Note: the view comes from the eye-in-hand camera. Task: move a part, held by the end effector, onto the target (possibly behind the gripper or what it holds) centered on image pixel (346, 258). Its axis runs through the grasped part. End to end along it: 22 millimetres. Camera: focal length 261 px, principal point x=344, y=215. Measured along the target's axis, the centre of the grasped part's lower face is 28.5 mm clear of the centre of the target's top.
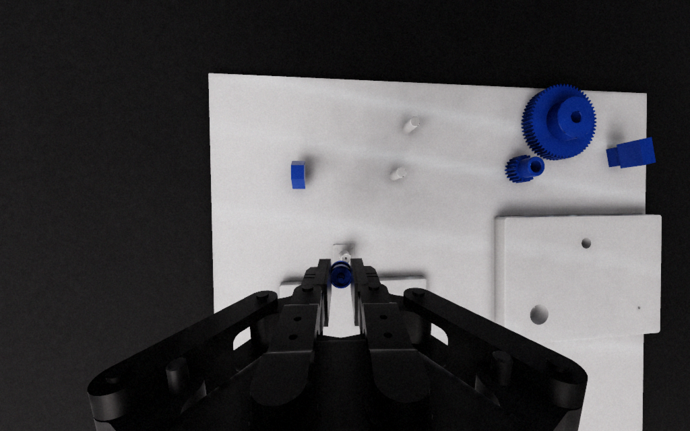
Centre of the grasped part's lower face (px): x=340, y=271
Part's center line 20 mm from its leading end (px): x=341, y=279
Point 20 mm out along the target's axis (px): x=350, y=264
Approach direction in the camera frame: [-0.12, -0.02, 0.99]
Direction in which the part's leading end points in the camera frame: [-0.02, -0.01, 1.00]
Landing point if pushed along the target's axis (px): x=337, y=262
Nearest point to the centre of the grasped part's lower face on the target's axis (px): x=351, y=267

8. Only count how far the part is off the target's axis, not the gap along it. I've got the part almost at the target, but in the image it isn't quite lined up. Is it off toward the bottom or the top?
bottom

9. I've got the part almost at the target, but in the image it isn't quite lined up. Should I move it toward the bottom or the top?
top

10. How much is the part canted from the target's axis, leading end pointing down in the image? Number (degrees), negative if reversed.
1
